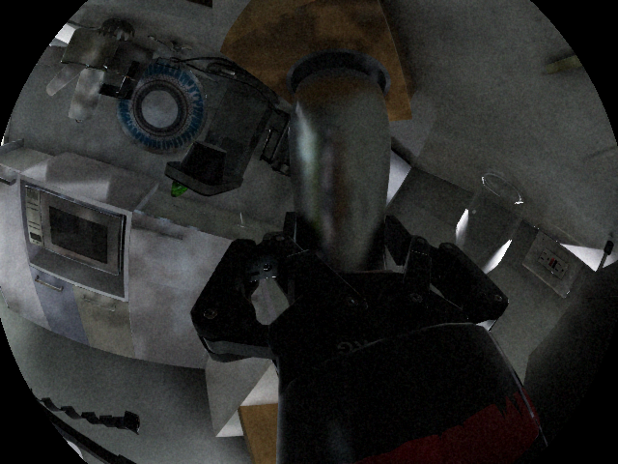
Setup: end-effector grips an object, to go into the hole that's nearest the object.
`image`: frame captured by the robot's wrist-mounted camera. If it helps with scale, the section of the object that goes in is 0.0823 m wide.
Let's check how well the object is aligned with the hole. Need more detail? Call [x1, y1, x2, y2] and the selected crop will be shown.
[170, 0, 550, 380]
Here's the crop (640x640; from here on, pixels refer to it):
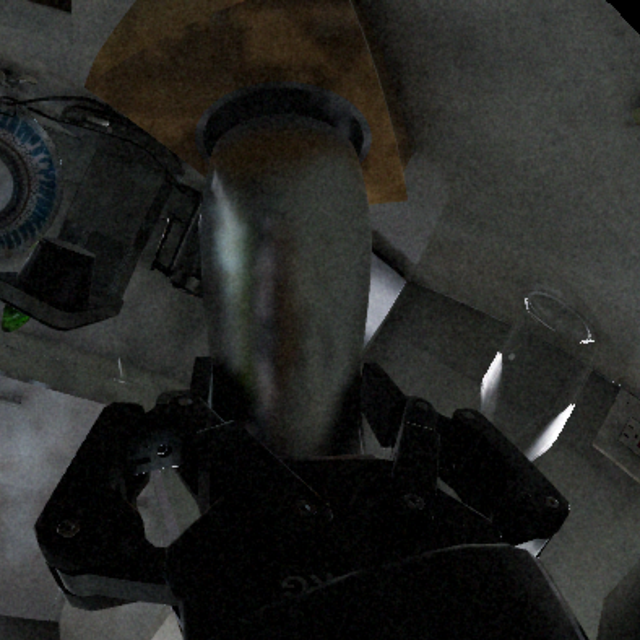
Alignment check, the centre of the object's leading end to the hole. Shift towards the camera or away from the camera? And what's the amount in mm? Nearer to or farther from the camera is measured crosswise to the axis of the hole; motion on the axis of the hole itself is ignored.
Towards, 6.5 mm
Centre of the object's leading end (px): (284, 158)
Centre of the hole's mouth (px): (283, 143)
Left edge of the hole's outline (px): (204, 147)
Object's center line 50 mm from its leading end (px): (285, 236)
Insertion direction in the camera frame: [0.03, -1.00, 0.03]
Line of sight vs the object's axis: 52.9°
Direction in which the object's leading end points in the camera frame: [0.03, -1.00, 0.02]
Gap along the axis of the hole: 5.7 mm
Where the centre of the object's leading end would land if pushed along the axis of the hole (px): (284, 150)
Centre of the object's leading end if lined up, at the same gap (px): (283, 151)
